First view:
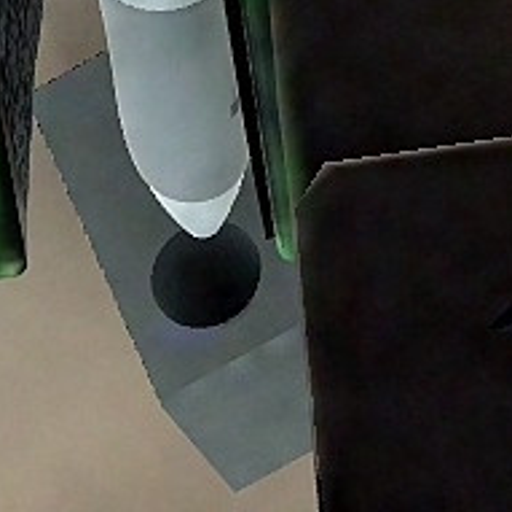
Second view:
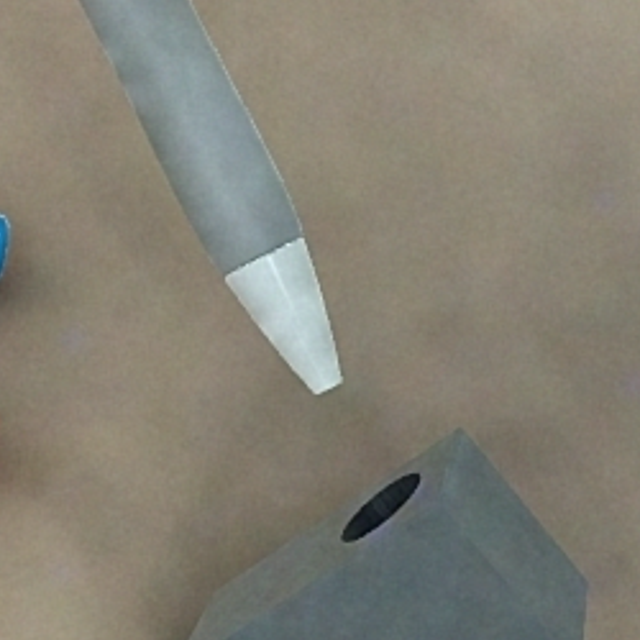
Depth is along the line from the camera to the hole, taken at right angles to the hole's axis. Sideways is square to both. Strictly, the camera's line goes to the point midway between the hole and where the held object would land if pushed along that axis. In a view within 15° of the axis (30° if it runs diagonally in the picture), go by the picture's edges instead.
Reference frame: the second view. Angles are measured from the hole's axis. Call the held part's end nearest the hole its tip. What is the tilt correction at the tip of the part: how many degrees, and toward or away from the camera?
6.5° away from the camera
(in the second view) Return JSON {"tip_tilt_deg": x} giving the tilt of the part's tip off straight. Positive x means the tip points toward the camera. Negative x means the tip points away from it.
{"tip_tilt_deg": 6.5}
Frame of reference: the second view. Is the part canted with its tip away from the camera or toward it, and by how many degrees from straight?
Tip toward the camera, 6.5°
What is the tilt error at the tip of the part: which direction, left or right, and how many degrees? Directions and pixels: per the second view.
Left, 13.6°
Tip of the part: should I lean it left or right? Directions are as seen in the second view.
Right.
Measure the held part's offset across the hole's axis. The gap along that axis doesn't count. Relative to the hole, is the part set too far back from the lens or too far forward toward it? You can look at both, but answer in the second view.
Too far back from the lens, 1 mm.
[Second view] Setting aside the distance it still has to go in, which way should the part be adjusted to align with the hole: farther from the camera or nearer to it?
Nearer
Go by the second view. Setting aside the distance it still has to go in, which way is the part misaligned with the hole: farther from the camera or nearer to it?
Farther
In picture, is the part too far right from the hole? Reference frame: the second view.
Yes
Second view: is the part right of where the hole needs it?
yes
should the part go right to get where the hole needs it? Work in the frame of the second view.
no
